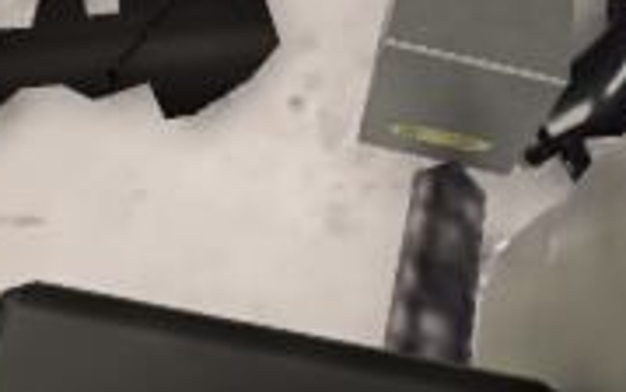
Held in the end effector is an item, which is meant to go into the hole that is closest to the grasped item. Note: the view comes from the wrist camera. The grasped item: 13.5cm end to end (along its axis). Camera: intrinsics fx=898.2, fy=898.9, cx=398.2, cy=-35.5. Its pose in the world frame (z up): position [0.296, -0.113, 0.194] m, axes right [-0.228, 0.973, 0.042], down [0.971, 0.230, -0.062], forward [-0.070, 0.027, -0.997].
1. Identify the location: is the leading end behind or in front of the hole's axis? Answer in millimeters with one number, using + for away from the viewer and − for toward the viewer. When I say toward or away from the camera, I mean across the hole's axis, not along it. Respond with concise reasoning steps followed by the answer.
Leading end at (450, 159), hole at (442, 137)
Gap along the axis ≈ 0.1 mm
Pushed straight in, it lands at (451, 159)
Its miss has a component of 19.7 px away from the viewer
Scale that way ≈ 2.96 px/mm
Offset = 19.7 / 2.96 = 6.7 mm
Answer: 6.7

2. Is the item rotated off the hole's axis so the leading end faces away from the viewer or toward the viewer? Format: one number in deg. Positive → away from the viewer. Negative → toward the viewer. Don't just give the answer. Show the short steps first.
If it were straight, the item would be seen about 64° from end-on
It's seen about 69° from end-on
Its tail end leans 69 - 64 = 5° away from the viewer, so its leading end points toward the viewer
Answer: -5

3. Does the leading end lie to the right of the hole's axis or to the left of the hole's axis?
right

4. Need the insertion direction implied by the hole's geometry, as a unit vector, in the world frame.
[-0.84, 0.00, -0.55]

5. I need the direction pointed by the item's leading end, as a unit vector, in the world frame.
[-0.88, -0.02, -0.48]
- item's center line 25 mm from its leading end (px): (429, 327)
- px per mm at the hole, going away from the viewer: 3.1
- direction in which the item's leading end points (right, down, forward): [0.15, -0.83, 0.54]
